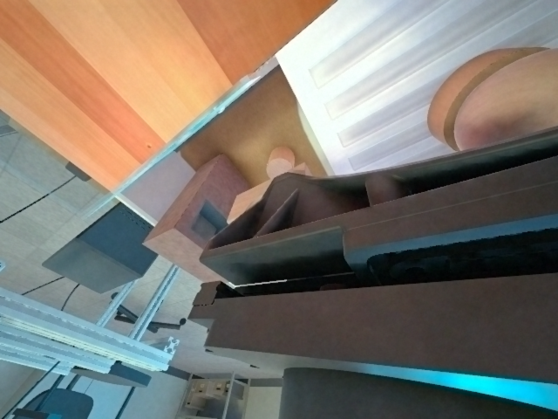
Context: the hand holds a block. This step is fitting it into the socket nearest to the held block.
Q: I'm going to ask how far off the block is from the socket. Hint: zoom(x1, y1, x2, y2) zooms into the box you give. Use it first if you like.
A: zoom(150, 200, 280, 330)
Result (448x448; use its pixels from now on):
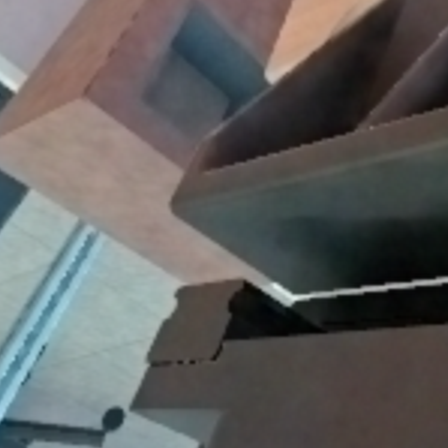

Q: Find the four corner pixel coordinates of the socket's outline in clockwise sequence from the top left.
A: (194, 1), (277, 79), (240, 179), (139, 99)

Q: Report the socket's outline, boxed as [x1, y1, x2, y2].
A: [139, 1, 277, 179]

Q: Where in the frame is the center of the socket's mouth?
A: (217, 88)

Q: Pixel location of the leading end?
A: (322, 69)

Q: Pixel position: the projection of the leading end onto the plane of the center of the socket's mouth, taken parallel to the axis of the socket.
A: (221, 111)

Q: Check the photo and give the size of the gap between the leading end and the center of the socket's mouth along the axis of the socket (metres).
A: 0.0320 m

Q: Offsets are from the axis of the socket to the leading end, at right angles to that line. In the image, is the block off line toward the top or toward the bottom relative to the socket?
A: Toward the bottom

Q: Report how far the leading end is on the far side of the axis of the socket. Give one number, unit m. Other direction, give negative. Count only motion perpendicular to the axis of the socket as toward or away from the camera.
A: -0.0020

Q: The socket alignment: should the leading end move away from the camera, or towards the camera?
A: Away

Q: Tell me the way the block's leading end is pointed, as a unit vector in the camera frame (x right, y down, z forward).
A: [-0.85, 0.35, 0.38]

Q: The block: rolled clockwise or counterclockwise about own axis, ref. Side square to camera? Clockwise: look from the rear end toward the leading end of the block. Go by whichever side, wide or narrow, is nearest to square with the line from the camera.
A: Counterclockwise
